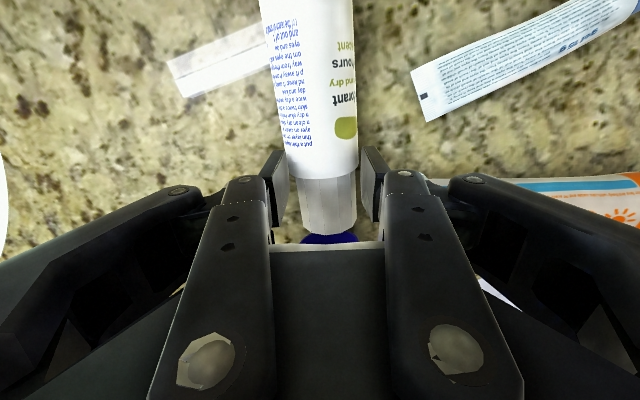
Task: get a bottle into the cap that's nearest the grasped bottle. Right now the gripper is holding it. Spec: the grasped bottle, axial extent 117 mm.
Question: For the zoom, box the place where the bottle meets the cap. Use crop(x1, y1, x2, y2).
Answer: crop(120, 0, 470, 350)
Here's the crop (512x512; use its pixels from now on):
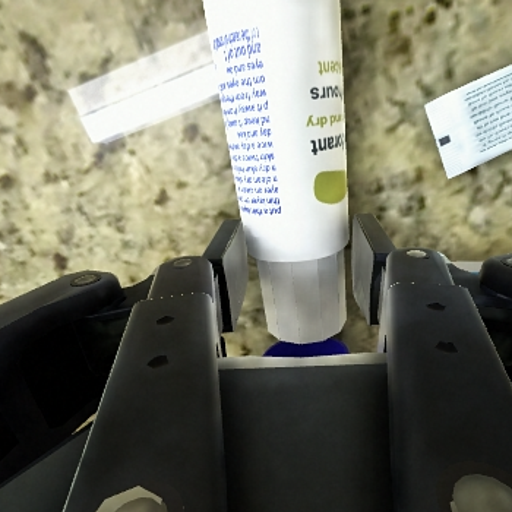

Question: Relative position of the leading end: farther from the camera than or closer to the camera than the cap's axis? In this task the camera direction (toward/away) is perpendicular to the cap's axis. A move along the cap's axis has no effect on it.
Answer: farther

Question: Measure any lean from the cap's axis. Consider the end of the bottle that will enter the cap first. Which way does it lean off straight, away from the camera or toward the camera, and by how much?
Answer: Away from the camera, 9°
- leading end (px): (306, 319)
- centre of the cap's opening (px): (304, 355)
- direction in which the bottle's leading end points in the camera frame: [0.11, 0.88, 0.47]
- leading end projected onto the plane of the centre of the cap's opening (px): (309, 350)
